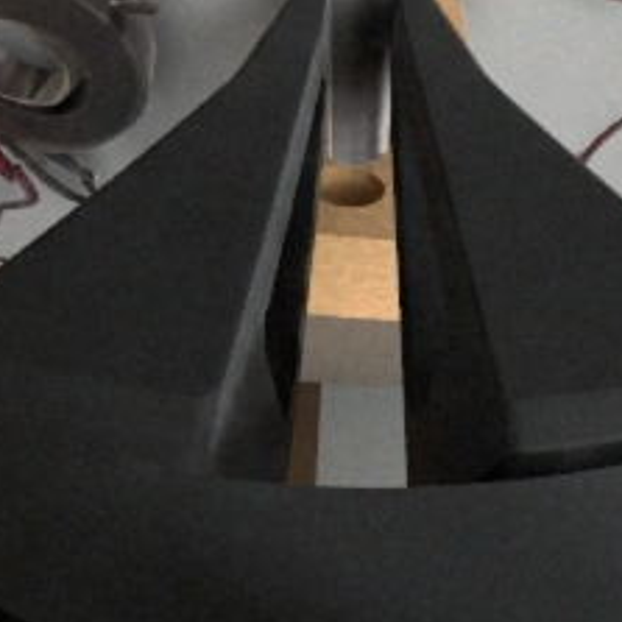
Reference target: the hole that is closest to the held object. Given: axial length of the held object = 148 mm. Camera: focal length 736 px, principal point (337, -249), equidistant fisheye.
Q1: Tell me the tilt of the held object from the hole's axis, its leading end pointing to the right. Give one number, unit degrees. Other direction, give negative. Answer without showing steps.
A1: 7
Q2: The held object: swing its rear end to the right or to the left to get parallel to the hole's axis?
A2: right
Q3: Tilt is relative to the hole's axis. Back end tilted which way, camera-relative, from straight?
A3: Toward the camera.
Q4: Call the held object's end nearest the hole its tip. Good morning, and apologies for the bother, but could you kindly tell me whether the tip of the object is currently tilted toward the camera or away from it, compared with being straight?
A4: Away
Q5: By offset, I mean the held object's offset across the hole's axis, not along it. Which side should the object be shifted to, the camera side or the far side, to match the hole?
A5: The camera side, 2 mm.
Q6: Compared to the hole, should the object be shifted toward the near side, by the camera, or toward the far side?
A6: Toward the near side, 2 mm.
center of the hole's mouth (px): (345, 185)
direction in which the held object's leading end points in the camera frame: [0.00, 0.90, 0.43]
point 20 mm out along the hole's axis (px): (364, 120)
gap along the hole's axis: 7 mm
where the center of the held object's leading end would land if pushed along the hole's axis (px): (349, 177)
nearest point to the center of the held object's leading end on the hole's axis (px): (351, 165)
